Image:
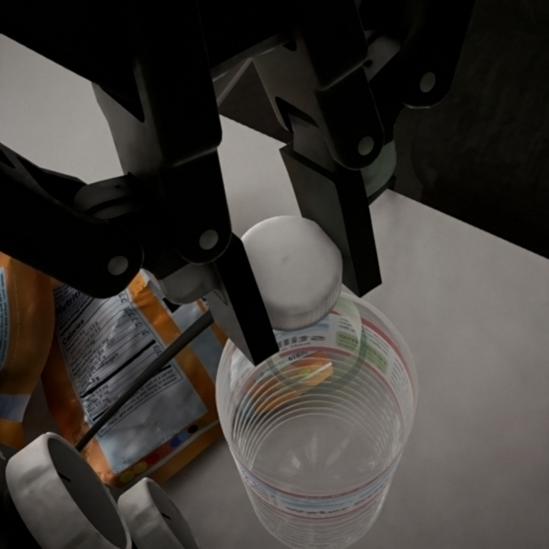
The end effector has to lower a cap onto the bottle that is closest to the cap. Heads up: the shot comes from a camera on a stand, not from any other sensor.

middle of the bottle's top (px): (314, 342)
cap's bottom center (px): (287, 281)
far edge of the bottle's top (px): (310, 294)
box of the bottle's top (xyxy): [262, 295, 367, 392]
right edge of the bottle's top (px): (367, 338)
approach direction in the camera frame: [0.06, 0.46, 0.88]
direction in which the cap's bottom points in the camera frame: [0.03, 0.47, 0.88]
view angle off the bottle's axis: 23 degrees
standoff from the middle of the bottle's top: 17.0 mm
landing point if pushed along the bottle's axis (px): (290, 310)
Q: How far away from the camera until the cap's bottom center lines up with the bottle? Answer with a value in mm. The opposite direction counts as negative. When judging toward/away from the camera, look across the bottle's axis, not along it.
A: -9.8
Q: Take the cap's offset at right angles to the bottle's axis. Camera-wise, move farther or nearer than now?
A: Nearer
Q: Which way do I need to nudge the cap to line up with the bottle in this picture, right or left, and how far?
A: Right, 5.8 mm
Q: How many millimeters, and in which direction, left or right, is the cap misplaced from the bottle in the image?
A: 5.8 mm, left
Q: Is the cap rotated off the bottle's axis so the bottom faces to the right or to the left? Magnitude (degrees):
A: left, 2 degrees
